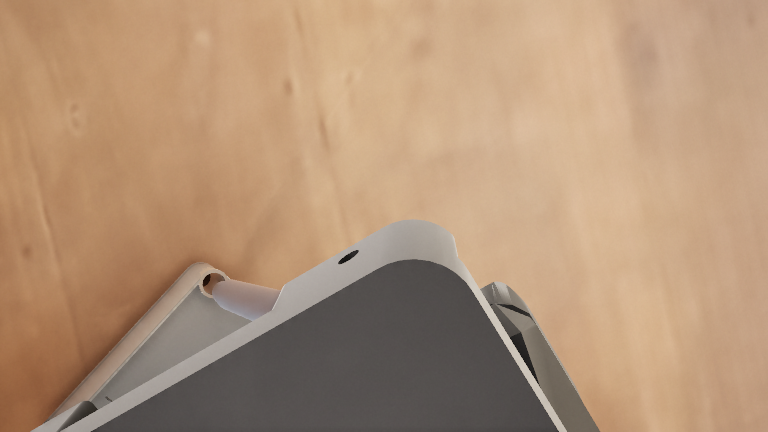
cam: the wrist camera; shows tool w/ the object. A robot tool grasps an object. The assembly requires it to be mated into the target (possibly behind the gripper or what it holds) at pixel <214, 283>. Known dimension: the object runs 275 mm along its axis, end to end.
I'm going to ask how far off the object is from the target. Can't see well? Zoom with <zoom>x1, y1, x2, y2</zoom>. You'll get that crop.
<zoom>160, 240, 260, 340</zoom>
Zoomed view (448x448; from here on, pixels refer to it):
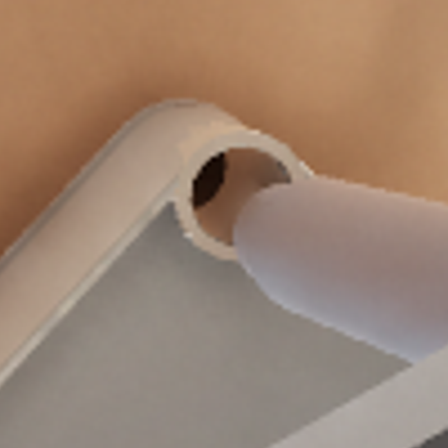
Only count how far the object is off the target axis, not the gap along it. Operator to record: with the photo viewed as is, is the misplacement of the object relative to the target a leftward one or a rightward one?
Rightward
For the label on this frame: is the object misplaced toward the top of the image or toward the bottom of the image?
Bottom
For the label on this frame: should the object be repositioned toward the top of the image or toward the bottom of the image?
Top
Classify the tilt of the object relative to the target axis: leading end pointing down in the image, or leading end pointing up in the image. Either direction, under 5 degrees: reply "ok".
ok
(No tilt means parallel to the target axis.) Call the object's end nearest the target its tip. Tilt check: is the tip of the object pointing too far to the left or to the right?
left
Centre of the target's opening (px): (242,196)
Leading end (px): (285,235)
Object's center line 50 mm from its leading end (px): (379,265)
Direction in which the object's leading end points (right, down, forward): [-0.41, 0.03, 0.91]
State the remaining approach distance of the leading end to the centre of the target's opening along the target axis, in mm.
Unclear when looking along the axis: about 3 to 45 mm. A look from the side would settle it.
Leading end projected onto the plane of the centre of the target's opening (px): (258,221)
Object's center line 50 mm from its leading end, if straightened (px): (363,274)
